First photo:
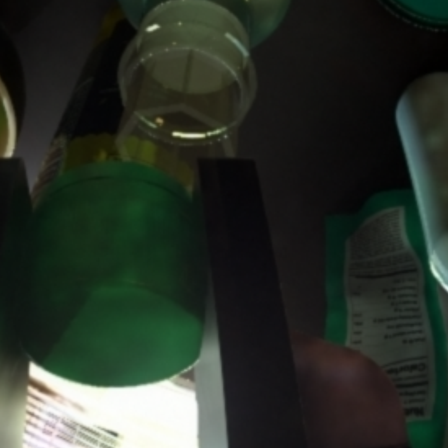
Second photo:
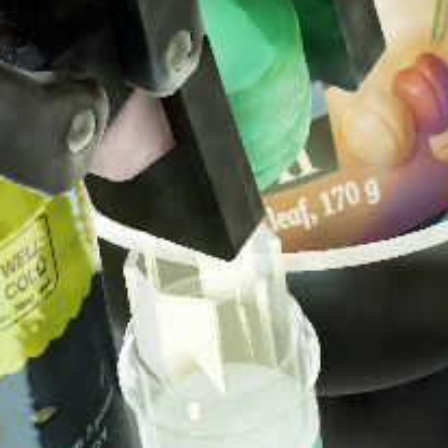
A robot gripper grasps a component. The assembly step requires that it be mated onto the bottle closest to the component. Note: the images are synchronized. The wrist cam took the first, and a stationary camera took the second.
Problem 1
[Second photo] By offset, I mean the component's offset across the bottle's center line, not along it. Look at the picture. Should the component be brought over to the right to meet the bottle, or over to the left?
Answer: left
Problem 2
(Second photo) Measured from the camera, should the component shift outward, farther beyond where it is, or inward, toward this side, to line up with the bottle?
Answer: Inward
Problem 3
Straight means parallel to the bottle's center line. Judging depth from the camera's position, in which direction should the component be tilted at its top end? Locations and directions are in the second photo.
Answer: Away from the camera's position
